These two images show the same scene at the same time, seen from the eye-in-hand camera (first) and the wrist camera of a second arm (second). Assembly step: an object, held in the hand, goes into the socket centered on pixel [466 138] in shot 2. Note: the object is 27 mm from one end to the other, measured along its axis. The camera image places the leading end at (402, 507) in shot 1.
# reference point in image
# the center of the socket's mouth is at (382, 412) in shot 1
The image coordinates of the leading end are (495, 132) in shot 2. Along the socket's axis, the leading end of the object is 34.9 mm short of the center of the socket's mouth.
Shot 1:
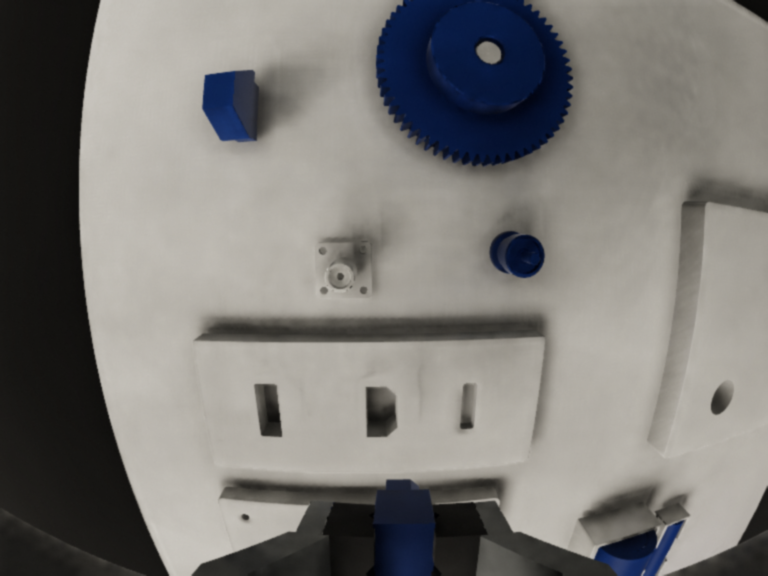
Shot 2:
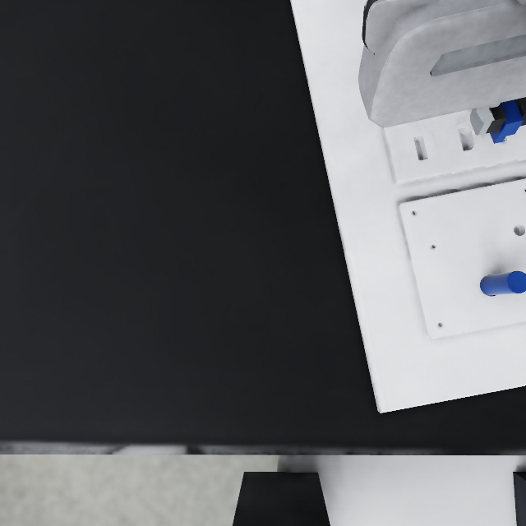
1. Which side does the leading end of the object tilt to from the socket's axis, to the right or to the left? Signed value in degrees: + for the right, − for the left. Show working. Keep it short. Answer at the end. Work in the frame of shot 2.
Leading end at (495, 132)
20 mm back along its center line: (505, 115)
If it were straight, that would be at (509, 121)
The difference has a component of 3.2 px to the left
At about 1.5 px/mm, that's 3.2 / 1.5 = 2.1 mm
Its rear end leans asin(2.1 / 20) = 6° that way, so its leading end points to the right
Answer: 6
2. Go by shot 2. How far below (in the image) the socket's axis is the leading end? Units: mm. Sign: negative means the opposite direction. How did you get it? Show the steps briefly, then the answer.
Leading end at (495, 132), socket at (466, 138)
Gap along the axis ≈ 34.9 mm
Pushed straight in, it lands at (475, 149)
Its miss has a component of 11.1 px toward the bottom of the picture
Scale that way ≈ 1.21 px/mm
Offset = 11.1 / 1.21 = 9.2 mm
Answer: 9.2
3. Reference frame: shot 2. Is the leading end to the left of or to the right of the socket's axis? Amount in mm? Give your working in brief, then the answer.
Leading end at (495, 132), socket at (466, 138)
Gap along the axis ≈ 34.9 mm
Pushed straight in, it lands at (475, 149)
Its miss has a component of 7.7 px to the right
Scale that way ≈ 1.27 px/mm
Offset = 7.7 / 1.27 = 6.1 mm
Answer: 6.1 mm right
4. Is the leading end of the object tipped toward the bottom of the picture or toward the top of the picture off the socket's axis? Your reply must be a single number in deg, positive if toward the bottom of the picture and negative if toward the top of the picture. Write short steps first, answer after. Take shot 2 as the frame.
Leading end at (495, 132)
20 mm back along its center line: (505, 115)
If it were straight, that would be at (509, 121)
The difference has a component of 6.4 px toward the top of the picture
At about 1.42 px/mm, that's 6.4 / 1.42 = 4.5 mm
Its rear end leans asin(4.5 / 20) = 13° that way, so its leading end points toward the bottom of the picture
Answer: 13
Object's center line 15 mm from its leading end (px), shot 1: (403, 537)
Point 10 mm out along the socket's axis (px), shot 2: (472, 134)
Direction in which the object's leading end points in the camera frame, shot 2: [0.14, 0.32, 0.94]
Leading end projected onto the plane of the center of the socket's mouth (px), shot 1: (394, 438)
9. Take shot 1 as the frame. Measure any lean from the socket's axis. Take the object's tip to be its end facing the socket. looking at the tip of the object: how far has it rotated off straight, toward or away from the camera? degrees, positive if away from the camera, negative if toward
+14°
